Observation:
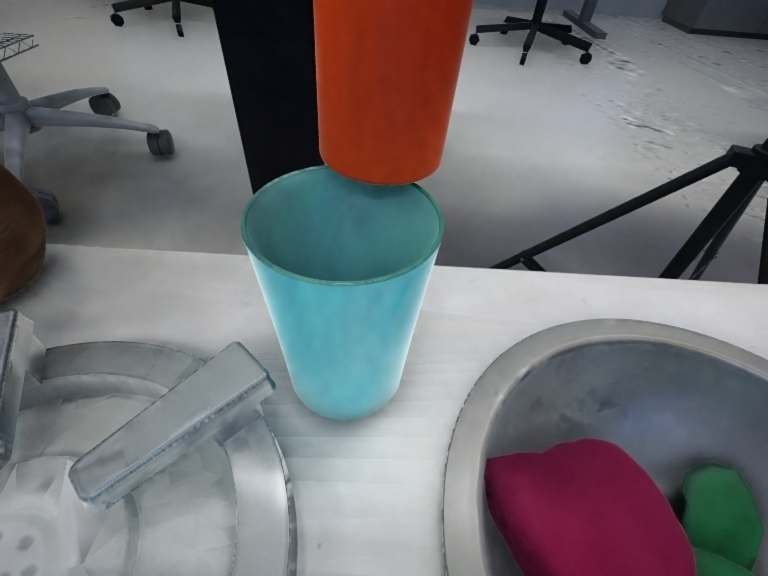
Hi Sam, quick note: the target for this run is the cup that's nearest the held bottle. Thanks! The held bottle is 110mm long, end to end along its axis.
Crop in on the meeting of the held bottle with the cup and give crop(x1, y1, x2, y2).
crop(100, 0, 500, 400)
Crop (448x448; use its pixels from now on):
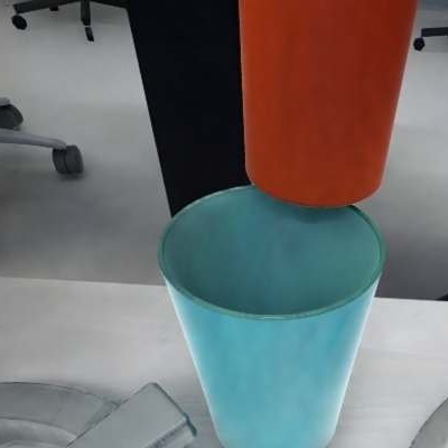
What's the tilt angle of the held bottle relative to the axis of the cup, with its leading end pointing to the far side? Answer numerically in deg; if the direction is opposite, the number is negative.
-1
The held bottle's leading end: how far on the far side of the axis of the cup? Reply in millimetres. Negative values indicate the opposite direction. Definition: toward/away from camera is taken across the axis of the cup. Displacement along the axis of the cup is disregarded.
25
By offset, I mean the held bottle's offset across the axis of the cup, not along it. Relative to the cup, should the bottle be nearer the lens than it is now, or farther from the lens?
Nearer
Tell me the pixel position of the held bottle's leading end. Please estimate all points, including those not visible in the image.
(314, 174)
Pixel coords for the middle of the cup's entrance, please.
(274, 239)
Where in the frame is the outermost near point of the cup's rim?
(267, 314)
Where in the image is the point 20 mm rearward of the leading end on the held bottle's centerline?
(321, 87)
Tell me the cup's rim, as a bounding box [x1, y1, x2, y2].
[163, 186, 380, 314]
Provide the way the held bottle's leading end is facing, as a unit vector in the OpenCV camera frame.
[-0.08, 0.70, 0.70]
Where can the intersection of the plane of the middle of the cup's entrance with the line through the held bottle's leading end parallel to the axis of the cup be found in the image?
(314, 181)
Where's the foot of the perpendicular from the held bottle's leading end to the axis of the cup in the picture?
(274, 231)
